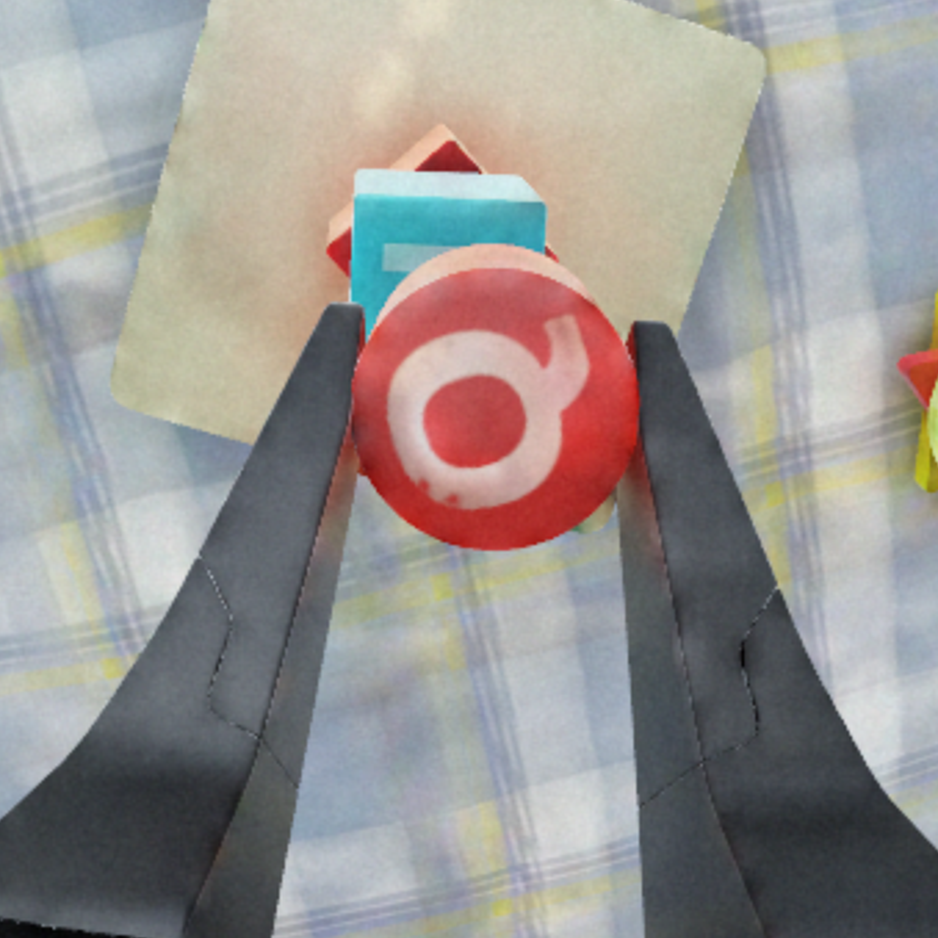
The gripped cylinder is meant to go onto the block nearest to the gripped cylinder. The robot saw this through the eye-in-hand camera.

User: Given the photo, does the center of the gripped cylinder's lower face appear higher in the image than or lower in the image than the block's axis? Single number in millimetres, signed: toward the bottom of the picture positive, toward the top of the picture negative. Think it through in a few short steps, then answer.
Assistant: Leading end at [491, 364], block at [446, 294]
Gap along the axis ≈ 32.8 mm
Pushed straight on, it lands at [470, 304]
Its miss has a component of 10.5 px toward the bottom of the picture
Scale that way ≈ 6.51 px/mm
Offset = 10.5 / 6.51 = 1.6 mm
So: 1.6

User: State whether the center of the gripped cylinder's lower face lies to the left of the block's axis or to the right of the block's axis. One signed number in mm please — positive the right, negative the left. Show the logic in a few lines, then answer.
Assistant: Leading end at [491, 364], block at [446, 294]
Gap along the axis ≈ 32.8 mm
Pushed straight on, it lands at [470, 304]
Its miss has a component of 24.1 px to the right
Scale that way ≈ 6.67 px/mm
Offset = 24.1 / 6.67 = 3.6 mm
So: 3.6

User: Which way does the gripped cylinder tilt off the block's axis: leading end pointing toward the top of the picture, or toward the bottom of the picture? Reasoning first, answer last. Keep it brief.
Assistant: Leading end at [491, 364]
20 mm back along its center line: [493, 397]
If it were straight, that would be at [507, 413]
The difference has a component of 16.2 px toward the top of the picture
At about 8.63 px/mm, that's 16.2 / 8.63 = 1.9 mm
Its back end leans asin(1.9 / 20) = 5° that way, so its leading end points toward the bottom of the picture
So: down

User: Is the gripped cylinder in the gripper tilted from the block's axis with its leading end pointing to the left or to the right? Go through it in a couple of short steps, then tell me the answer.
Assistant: Leading end at [491, 364]
20 mm back along its center line: [493, 397]
If it were straight, that would be at [507, 413]
The difference has a component of 14.1 px to the left
At about 9.03 px/mm, that's 14.1 / 9.03 = 1.6 mm
Its back end leans asin(1.6 / 20) = 5° that way, so its leading end points to the right
So: right
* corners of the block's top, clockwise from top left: [352, 192], [549, 201], [536, 391], [345, 385]
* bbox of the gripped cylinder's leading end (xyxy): [370, 243, 611, 480]
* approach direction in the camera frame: [-0.06, -0.23, 0.97]
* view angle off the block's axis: 13 deg
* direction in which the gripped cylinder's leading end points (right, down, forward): [0.02, -0.14, 0.99]
